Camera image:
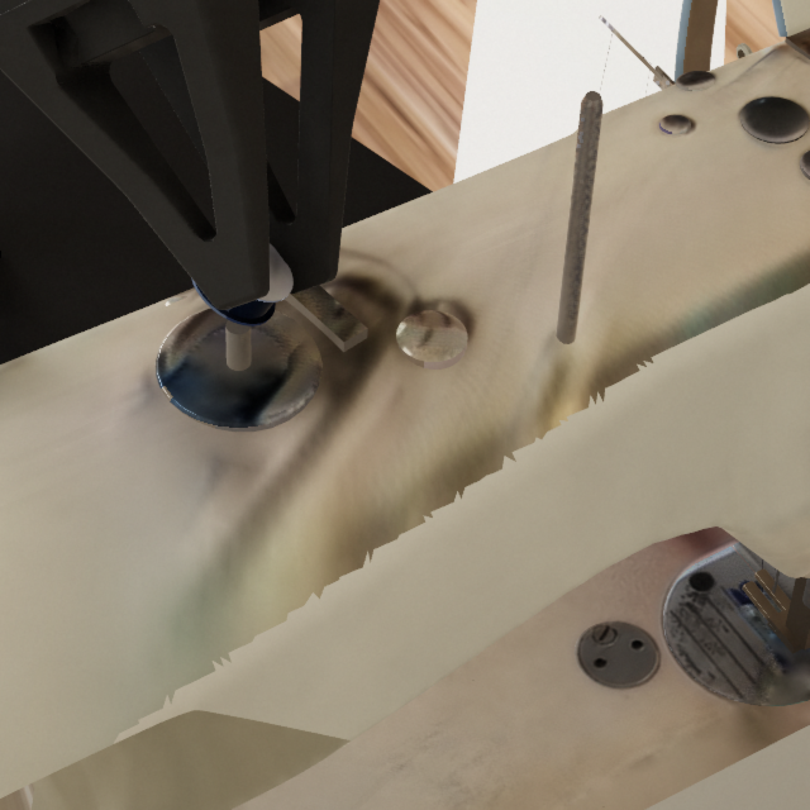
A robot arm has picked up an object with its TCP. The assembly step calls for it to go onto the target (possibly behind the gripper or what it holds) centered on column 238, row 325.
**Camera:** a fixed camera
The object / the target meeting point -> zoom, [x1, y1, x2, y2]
[160, 230, 300, 370]
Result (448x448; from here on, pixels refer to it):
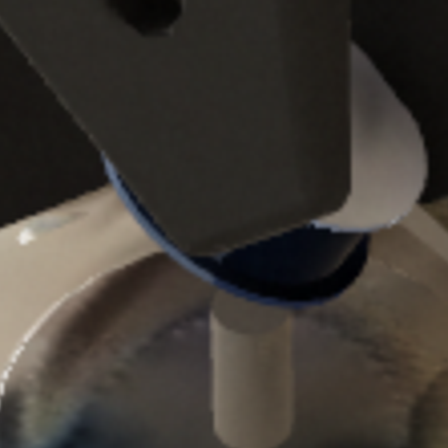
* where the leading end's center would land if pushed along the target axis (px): (235, 282)

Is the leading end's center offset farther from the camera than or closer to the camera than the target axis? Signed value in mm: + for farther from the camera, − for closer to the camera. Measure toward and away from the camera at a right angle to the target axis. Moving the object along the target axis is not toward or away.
+2
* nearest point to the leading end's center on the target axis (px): (250, 212)
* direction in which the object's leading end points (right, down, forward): [-0.53, 0.62, 0.59]

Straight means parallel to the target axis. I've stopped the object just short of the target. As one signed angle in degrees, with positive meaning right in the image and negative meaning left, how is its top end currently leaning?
29.9°
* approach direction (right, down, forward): [-0.03, 0.67, 0.75]
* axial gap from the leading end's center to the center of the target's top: 9 mm
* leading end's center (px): (233, 189)

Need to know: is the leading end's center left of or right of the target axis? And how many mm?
left, 1 mm

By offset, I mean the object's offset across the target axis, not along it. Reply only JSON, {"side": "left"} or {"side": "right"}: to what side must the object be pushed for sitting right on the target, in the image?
{"side": "right"}
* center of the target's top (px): (251, 305)
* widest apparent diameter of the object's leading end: 304 px
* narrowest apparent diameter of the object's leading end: 179 px

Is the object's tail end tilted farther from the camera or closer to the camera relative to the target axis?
farther

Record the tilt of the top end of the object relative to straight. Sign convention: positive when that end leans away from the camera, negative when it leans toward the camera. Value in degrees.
2.9°
